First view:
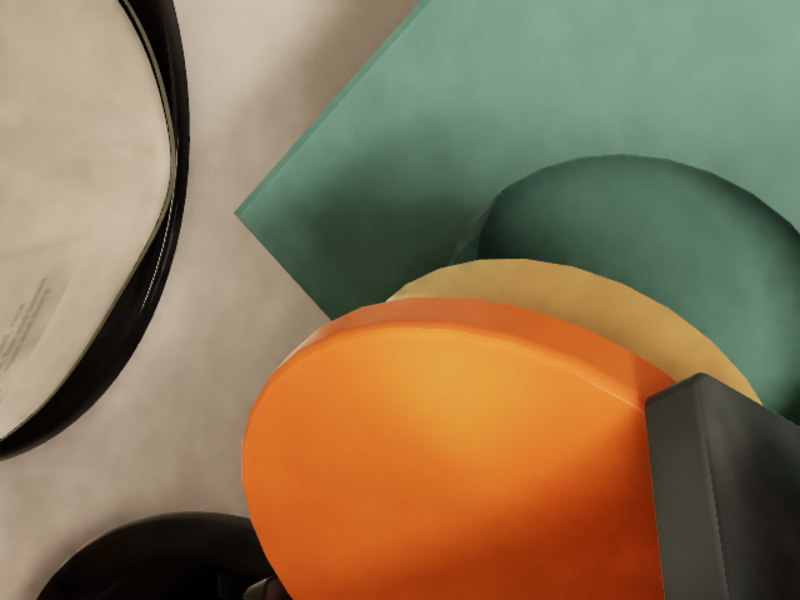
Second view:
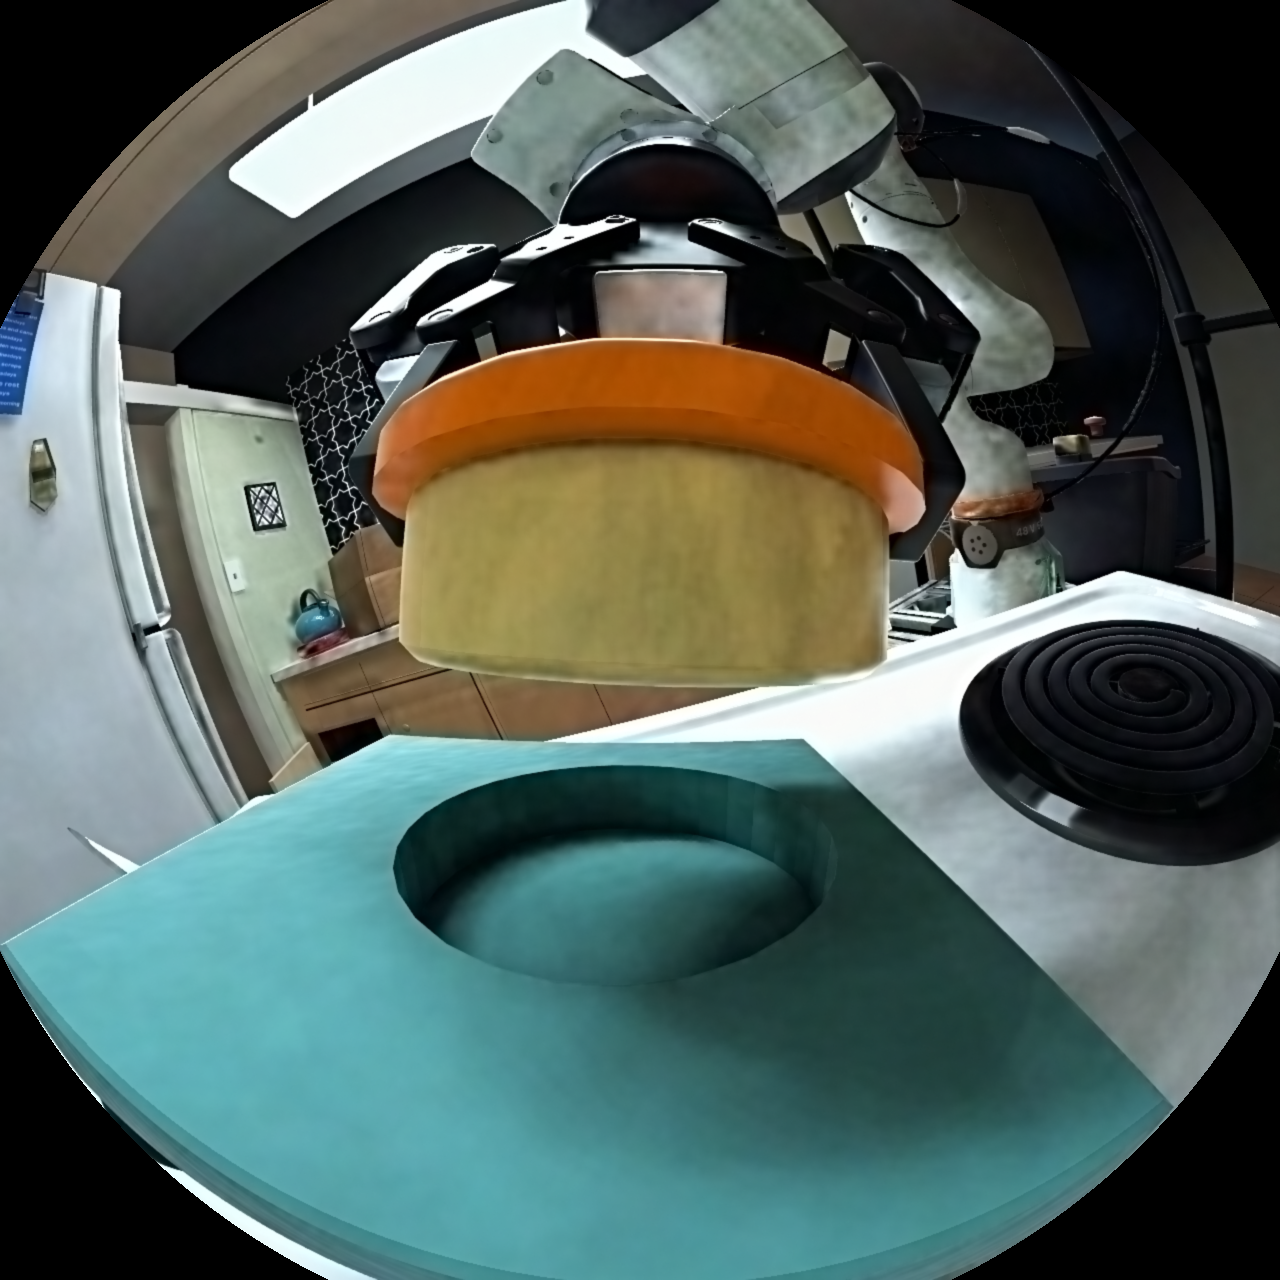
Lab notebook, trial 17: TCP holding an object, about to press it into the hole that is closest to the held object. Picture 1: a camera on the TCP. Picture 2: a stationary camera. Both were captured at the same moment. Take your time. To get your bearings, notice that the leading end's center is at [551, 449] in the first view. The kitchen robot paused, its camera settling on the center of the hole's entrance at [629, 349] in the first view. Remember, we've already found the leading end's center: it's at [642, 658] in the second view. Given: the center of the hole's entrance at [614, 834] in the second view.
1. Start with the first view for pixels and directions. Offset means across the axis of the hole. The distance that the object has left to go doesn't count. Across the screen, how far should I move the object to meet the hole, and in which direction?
3 mm to the right
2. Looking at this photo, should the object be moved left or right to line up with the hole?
It should be moved right.
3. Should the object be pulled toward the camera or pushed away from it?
pulled
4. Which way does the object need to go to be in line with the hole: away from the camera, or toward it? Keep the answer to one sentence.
It needs to go toward the camera.
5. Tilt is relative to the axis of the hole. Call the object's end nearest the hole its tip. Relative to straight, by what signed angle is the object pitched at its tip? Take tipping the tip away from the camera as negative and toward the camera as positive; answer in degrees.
+4°
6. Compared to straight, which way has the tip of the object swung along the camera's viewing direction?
Toward the camera
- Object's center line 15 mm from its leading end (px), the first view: [518, 514]
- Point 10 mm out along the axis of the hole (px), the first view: [614, 378]
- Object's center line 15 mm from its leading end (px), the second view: [646, 556]
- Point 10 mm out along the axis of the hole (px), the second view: [612, 777]
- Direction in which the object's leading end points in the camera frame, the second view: [-0.04, 1.00, 0.03]
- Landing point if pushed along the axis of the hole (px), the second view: [644, 838]
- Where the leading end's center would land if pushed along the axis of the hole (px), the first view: [602, 355]
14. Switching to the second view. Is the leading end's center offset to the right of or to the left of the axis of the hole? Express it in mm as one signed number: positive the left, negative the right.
-5
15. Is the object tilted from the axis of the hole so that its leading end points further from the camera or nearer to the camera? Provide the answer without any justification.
Nearer
